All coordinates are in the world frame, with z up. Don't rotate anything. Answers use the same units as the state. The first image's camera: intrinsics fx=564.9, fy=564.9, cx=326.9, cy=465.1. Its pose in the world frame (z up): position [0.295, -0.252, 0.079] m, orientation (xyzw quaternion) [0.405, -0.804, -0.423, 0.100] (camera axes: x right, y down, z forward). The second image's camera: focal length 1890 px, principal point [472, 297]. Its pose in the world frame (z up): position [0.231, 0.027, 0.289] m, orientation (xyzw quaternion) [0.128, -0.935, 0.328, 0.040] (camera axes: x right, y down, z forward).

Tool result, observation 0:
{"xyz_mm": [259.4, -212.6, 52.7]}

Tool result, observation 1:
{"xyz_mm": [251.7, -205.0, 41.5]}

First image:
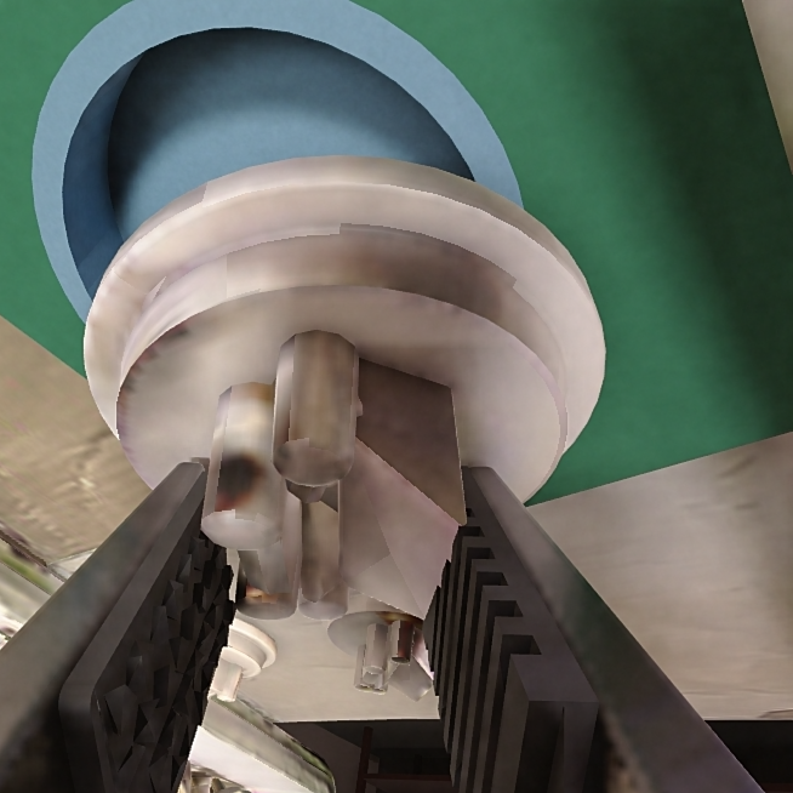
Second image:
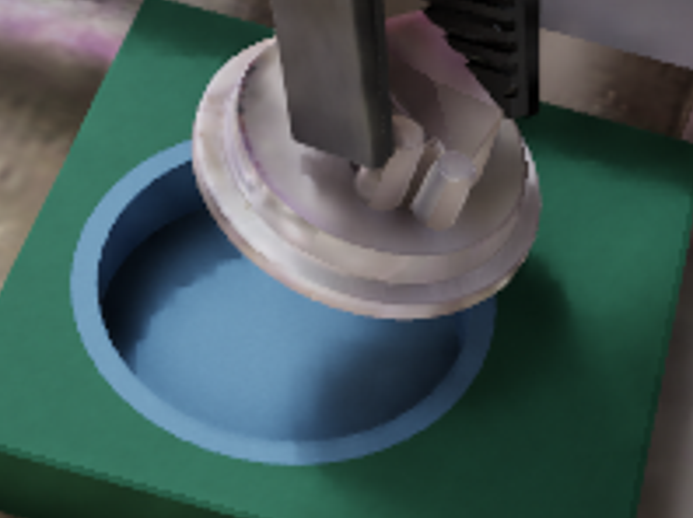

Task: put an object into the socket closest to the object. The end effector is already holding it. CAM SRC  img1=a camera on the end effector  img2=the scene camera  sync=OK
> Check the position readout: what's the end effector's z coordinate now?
41.5 mm

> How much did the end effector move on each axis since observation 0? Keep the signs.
[-7.7, 7.6, -11.2]

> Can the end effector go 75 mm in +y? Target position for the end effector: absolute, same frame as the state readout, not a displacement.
[251.7, -130.0, 41.5]
